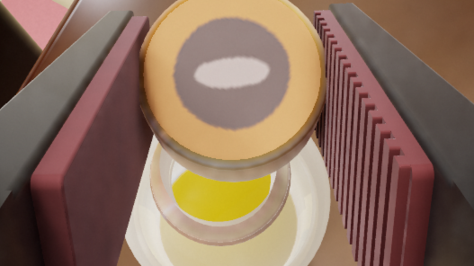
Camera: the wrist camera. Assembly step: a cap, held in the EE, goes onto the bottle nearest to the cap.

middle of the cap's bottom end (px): (233, 95)
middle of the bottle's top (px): (219, 171)
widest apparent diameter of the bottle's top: 139 px
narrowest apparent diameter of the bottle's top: 135 px
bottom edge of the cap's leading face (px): (233, 182)
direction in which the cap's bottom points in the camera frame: [0.03, 0.13, 0.99]
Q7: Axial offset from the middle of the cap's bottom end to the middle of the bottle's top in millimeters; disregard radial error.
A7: Can't tell exactly from nearly end-on: about 30 to 46 mm. A look from the side would settle it.
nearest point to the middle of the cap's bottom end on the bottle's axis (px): (214, 139)
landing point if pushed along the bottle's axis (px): (233, 137)
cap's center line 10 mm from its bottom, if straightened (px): (232, 78)
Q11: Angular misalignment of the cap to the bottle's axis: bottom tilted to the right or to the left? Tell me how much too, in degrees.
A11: right, 1°
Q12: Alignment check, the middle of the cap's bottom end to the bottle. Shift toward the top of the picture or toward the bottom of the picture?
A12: down
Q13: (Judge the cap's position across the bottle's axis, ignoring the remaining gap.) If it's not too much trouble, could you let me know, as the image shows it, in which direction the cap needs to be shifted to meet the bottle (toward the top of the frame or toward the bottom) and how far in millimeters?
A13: Toward the bottom of the frame, 8.3 mm
